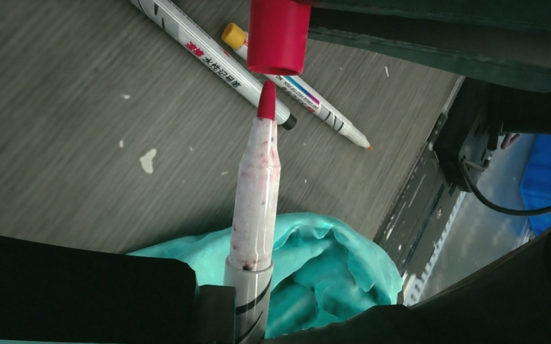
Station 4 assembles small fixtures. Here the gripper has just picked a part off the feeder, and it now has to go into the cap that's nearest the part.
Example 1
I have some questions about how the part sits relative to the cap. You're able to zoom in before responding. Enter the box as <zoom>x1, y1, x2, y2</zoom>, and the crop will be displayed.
<zoom>140, 0, 350, 210</zoom>
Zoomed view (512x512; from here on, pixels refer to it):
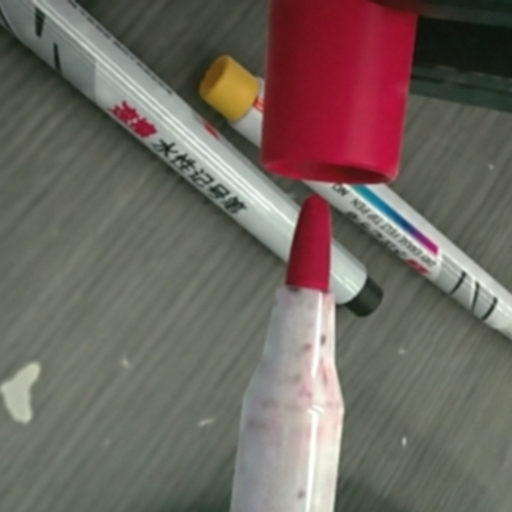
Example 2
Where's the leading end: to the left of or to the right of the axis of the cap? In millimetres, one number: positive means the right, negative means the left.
-0.7
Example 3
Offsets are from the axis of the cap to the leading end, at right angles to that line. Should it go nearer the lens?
No
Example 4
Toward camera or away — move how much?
1.9 mm away from the camera.
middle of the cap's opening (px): (328, 173)
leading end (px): (316, 195)
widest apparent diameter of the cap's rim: 116 px
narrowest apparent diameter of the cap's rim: 18 px
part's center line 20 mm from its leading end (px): (288, 450)
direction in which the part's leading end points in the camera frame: [0.12, -0.98, -0.17]
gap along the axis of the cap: 1.9 mm
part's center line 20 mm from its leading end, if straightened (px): (293, 450)
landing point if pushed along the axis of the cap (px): (319, 168)
